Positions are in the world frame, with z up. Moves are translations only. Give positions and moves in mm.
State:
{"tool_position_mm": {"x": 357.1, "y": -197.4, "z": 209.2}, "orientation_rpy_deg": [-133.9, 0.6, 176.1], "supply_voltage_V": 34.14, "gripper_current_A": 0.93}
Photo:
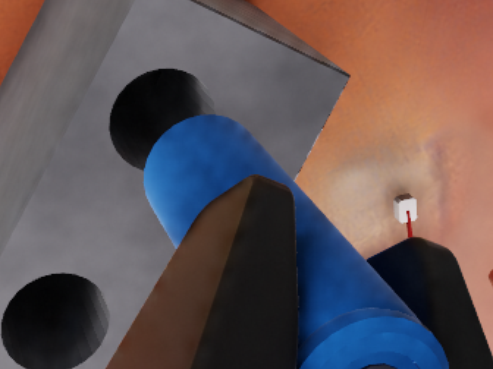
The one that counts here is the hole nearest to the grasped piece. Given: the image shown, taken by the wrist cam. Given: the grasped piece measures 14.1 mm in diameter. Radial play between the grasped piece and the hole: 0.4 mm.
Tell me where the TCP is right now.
{"x": 357.1, "y": -197.4, "z": 209.2}
